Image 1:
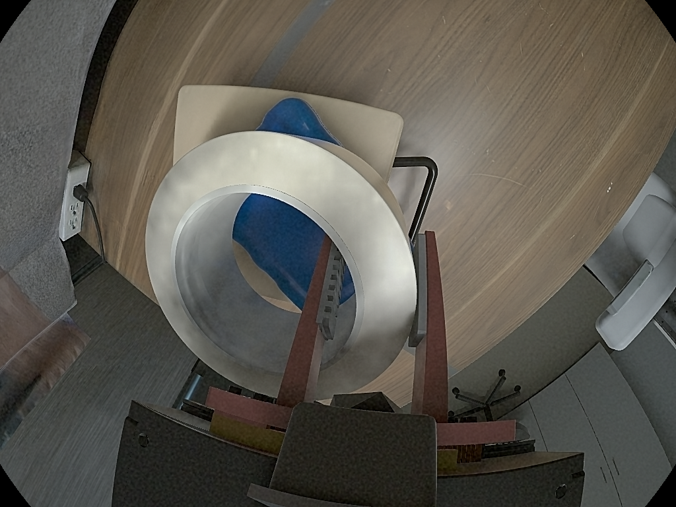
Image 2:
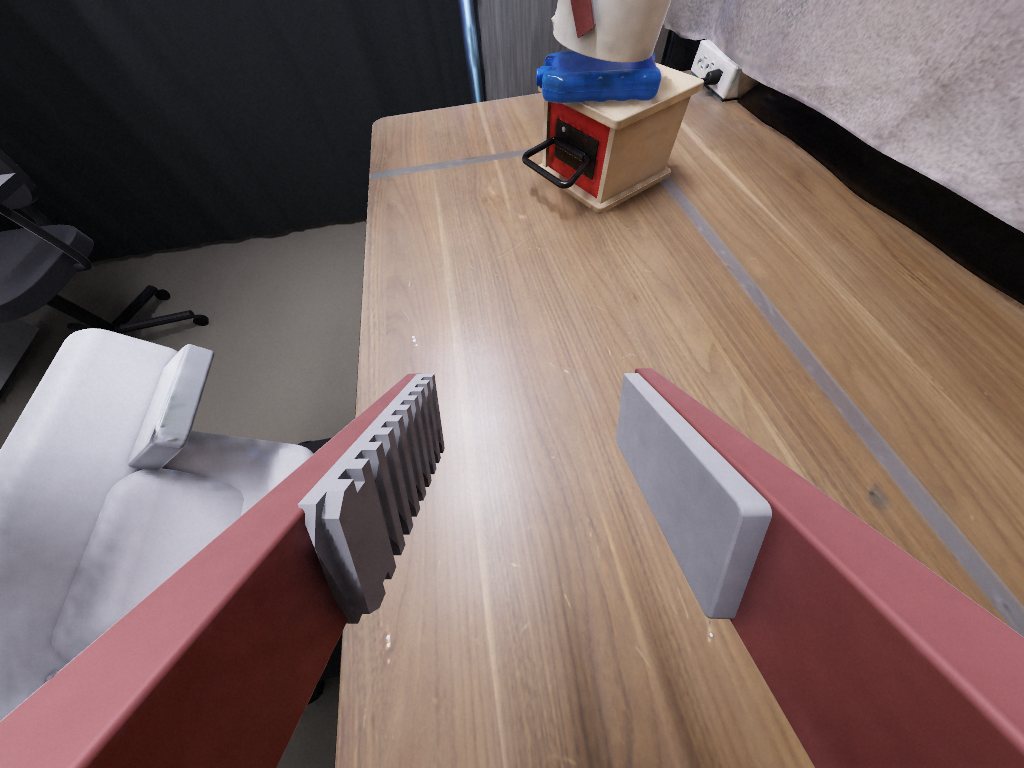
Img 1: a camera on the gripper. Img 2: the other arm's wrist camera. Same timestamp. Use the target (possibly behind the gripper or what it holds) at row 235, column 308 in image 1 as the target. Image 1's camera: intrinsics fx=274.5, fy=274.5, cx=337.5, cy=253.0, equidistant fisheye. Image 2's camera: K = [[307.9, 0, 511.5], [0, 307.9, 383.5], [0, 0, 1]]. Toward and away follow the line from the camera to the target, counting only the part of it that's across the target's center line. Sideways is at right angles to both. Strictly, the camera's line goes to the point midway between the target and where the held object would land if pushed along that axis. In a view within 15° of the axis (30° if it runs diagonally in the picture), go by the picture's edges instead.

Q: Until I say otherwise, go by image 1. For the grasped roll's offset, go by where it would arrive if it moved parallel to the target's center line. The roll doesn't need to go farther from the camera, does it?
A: No, it doesn't.
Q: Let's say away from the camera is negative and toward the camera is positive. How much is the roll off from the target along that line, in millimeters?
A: -5.4 mm
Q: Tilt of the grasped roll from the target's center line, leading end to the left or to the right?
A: right
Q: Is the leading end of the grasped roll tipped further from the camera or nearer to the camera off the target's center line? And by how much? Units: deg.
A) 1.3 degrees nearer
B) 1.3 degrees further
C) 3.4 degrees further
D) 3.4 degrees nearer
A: C
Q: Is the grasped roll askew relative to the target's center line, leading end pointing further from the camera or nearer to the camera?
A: further
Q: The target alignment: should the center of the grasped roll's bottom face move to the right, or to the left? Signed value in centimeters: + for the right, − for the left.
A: 0.18
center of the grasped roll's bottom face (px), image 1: [296, 253]
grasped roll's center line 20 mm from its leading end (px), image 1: [282, 268]
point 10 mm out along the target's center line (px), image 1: [304, 243]
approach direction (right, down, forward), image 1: [0.08, -0.46, 0.88]
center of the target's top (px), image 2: [600, 60]
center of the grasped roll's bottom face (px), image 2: [602, 41]
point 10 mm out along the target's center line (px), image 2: [602, 48]
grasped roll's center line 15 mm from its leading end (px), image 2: [606, 21]
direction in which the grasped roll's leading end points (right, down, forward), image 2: [-0.10, 0.46, 0.88]
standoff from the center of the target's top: 1.43 cm
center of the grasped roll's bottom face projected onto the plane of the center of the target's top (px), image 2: [599, 58]
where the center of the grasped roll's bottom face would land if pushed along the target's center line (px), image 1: [301, 241]
